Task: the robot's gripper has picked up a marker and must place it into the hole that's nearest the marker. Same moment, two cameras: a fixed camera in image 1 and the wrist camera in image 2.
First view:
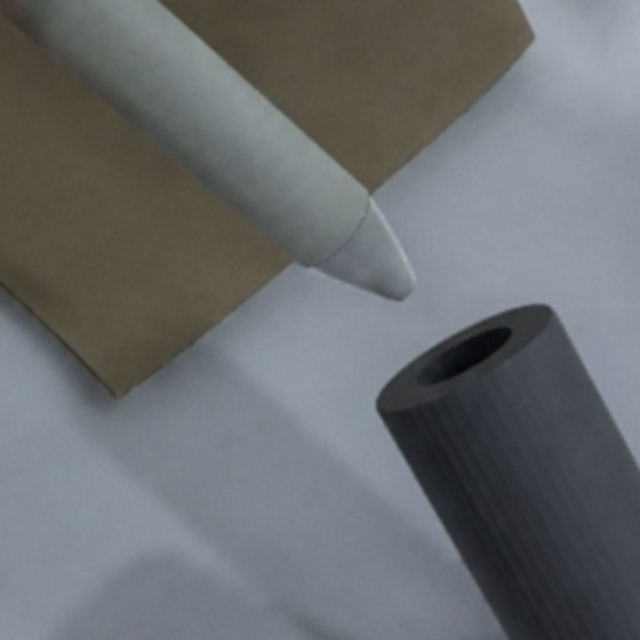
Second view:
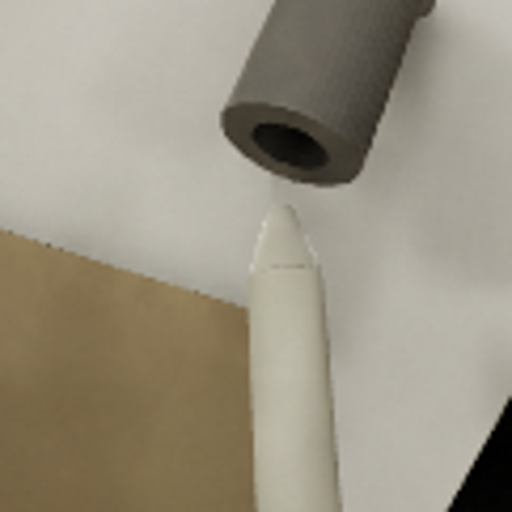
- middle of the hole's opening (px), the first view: (463, 356)
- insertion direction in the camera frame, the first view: [0.47, 0.86, 0.21]
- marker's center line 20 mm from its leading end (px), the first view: (271, 173)
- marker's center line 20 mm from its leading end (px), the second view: (289, 340)
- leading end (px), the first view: (406, 291)
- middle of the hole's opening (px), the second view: (289, 146)

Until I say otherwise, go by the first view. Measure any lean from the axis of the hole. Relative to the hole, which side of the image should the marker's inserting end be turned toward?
Left

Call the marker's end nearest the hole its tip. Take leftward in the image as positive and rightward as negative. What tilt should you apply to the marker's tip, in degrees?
18°

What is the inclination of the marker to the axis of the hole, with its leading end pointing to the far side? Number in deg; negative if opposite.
16

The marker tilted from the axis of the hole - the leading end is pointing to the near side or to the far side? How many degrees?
16° to the far side
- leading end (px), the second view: (281, 208)
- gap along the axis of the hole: 9.7 mm
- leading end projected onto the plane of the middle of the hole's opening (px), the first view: (448, 367)
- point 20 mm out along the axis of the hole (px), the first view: (375, 196)

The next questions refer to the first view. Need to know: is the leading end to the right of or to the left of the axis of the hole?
left
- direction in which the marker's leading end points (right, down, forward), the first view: [0.66, 0.60, 0.46]
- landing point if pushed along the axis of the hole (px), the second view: (304, 152)
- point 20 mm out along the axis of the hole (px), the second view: (239, 264)

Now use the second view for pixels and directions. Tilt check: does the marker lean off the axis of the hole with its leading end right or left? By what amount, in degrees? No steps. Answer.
23° left

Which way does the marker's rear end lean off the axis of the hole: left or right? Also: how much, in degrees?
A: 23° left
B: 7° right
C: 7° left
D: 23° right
D

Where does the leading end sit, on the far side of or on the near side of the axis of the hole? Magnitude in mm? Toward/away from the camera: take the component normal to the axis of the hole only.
0.0 mm
